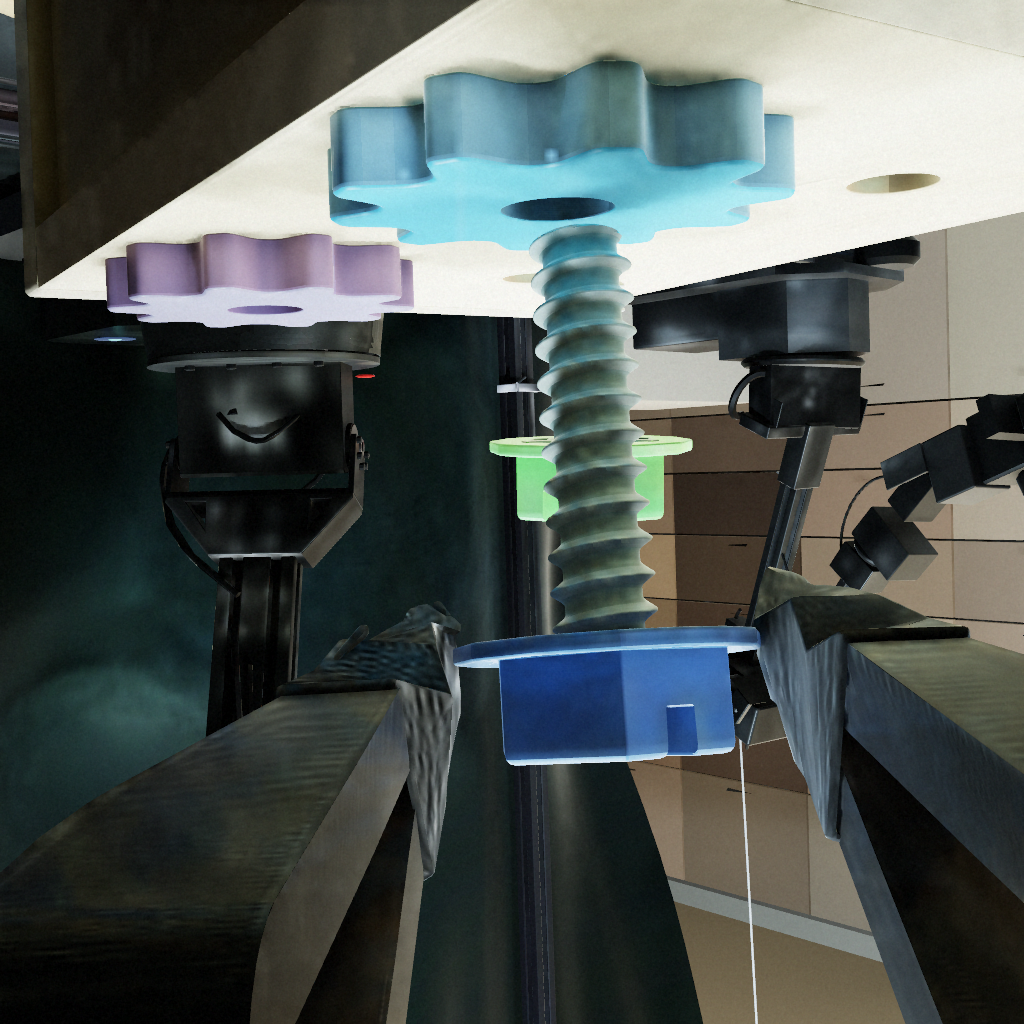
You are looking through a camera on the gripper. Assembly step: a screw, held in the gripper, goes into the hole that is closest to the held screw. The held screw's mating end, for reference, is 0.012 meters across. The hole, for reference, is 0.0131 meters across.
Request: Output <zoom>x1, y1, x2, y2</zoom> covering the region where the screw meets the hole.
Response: <zoom>320, 70, 840, 590</zoom>
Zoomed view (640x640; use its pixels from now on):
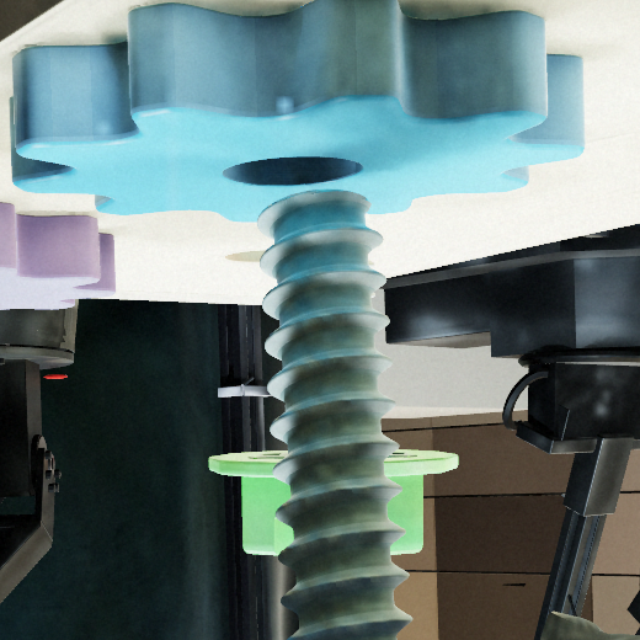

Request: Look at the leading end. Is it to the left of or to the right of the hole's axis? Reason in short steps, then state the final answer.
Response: Leading end at x=312, y=206, hole at x=292, y=172
Gap along the axis ≈ 3.3 mm
Pushed straight in, it lands at x=311, y=170
Its miss has a component of 19.5 px to the right
Scale that way ≈ 10.56 px/mm
Offset = 19.5 / 10.56 = 1.8 mm
Answer: Right

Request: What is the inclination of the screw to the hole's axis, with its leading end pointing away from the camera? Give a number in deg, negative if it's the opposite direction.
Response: 11

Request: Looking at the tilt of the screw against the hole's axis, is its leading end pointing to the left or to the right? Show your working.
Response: Leading end at x=312, y=206
30 mm back along its center line: x=334, y=516
If it were straight, that would be at x=323, y=522
The difference has a component of 10.7 px to the right
At about 10.71 px/mm, that's 10.7 / 10.71 = 1.0 mm
Its back end leans asin(1.0 / 30) = 2° that way, so its leading end points to the left
Answer: Left
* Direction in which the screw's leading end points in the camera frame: [-0.06, -0.99, 0.16]
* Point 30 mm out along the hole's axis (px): x=302, y=488
